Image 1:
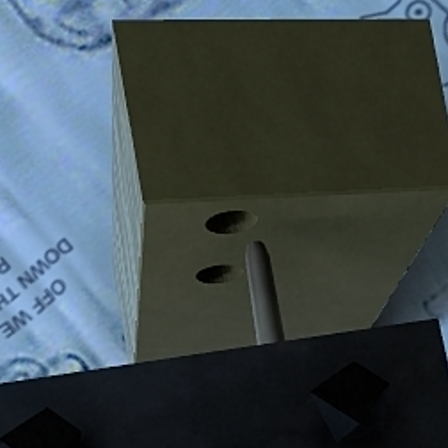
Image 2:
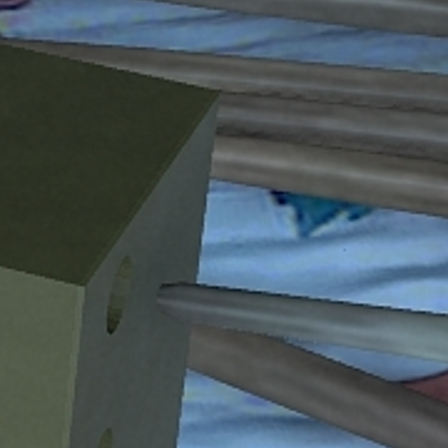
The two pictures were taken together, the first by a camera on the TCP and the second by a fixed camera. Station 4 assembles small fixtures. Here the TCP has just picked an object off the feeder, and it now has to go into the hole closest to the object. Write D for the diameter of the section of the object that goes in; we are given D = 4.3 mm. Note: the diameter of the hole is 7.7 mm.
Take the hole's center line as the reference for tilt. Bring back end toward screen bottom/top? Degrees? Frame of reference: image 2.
Toward screen bottom, 5.2°

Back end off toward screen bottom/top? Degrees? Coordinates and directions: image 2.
Toward screen top, 5.2°

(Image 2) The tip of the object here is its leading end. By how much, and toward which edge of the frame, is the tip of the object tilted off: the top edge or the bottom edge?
5.2° toward the bottom edge

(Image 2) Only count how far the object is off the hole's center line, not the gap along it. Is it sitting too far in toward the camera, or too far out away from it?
Too far out away from it

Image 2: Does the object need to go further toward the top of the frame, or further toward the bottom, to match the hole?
Further toward the bottom

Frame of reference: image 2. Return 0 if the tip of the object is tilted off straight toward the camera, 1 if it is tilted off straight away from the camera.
1

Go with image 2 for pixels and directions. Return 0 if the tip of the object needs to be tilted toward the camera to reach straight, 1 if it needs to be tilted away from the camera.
0
